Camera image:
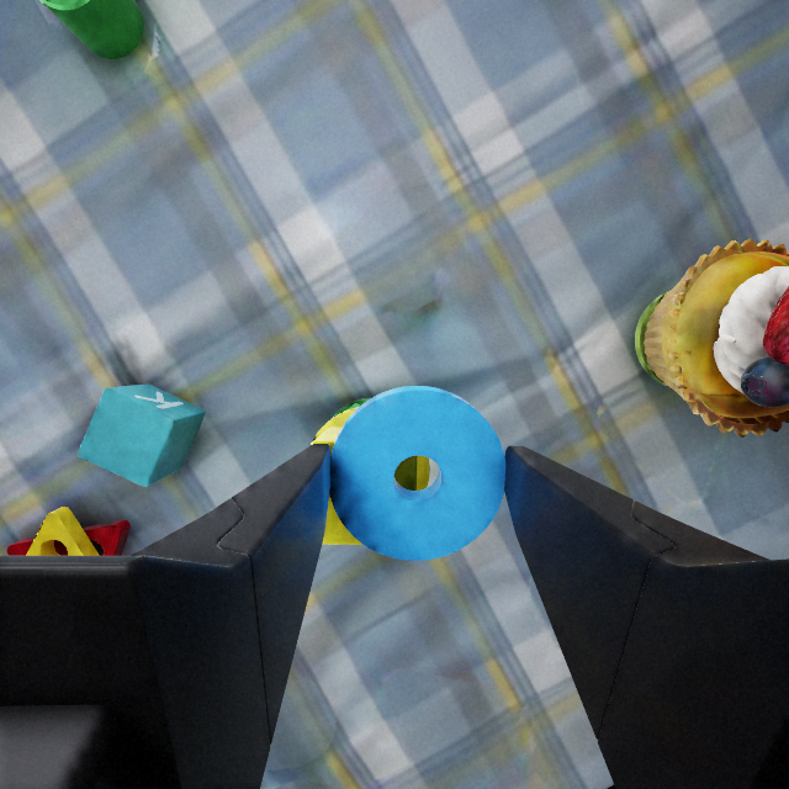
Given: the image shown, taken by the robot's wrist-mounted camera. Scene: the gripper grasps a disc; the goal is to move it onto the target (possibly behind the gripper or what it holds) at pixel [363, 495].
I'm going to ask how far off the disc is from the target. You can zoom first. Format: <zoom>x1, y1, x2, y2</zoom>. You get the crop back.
<zoom>190, 340, 570, 720</zoom>
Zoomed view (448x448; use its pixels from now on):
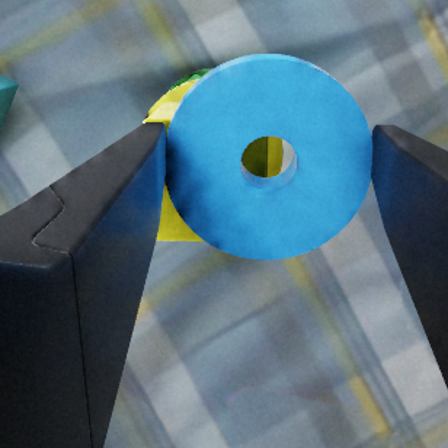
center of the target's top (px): (205, 182)
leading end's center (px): (266, 151)
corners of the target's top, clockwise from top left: (143, 119), (270, 123), (266, 245), (141, 241)
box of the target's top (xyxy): [141, 119, 270, 245]
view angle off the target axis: 18°
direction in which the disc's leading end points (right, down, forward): [-0.03, -0.18, 0.98]
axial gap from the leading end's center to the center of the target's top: 8.7 mm
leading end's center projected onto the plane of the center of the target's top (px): (265, 142)
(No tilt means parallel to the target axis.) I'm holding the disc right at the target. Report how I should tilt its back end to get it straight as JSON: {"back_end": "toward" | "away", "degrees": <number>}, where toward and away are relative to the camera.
{"back_end": "toward", "degrees": 6}
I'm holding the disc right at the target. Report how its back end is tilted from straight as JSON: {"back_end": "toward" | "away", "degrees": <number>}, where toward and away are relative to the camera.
{"back_end": "away", "degrees": 6}
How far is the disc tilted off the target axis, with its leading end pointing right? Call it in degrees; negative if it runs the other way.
-3
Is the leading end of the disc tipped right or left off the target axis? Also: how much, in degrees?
left, 3°
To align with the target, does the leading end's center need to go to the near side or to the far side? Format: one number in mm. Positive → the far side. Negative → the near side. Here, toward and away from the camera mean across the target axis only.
11.3
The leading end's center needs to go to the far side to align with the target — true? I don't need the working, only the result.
yes
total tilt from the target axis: 6°
